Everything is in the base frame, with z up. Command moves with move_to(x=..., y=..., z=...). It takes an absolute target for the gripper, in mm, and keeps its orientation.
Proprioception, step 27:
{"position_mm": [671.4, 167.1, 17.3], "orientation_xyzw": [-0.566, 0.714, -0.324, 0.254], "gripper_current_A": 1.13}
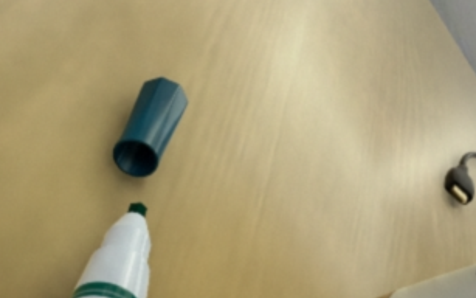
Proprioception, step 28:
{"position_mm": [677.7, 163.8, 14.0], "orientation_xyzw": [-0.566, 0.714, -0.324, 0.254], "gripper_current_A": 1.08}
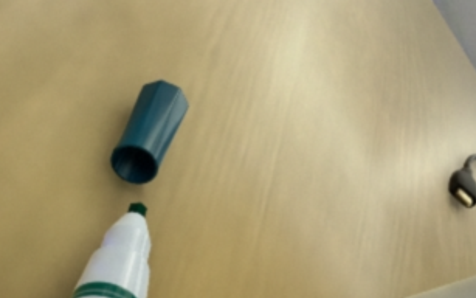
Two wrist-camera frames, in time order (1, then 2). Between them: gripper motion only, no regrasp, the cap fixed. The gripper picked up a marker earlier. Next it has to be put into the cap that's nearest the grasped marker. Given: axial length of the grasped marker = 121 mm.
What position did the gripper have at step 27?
[671.4, 167.1, 17.3]
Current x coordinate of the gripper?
677.7 mm
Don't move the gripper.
move_to(x=677.7, y=163.8, z=14.0)
